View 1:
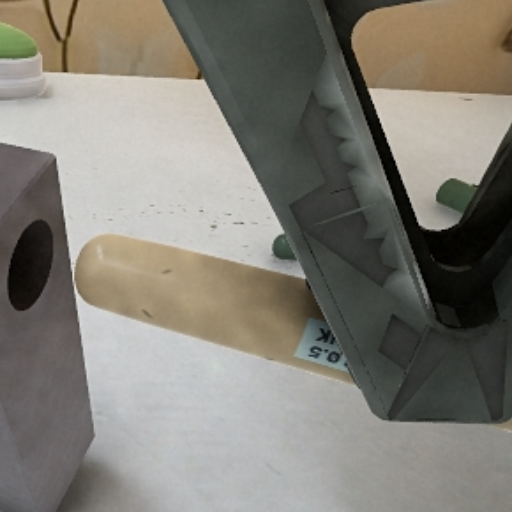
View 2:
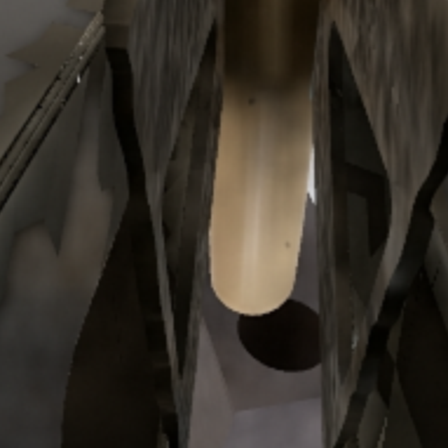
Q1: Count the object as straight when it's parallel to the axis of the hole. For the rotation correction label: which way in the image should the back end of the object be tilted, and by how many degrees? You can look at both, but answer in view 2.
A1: Right, 10°

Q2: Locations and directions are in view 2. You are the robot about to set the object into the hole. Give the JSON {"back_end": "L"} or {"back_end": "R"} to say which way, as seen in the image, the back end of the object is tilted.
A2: {"back_end": "L"}

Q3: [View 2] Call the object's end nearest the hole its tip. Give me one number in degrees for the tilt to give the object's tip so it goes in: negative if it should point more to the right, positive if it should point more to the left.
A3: +10°

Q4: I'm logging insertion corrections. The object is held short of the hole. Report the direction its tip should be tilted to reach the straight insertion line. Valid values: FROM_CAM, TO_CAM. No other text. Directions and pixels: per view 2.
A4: FROM_CAM

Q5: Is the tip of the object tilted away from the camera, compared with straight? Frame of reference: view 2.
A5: No

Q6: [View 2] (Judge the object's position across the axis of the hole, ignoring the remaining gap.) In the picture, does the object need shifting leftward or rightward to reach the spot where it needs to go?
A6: It needs shifting rightward.

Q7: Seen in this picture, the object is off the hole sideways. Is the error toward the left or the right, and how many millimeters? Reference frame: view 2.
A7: Toward the left, 5.3 mm
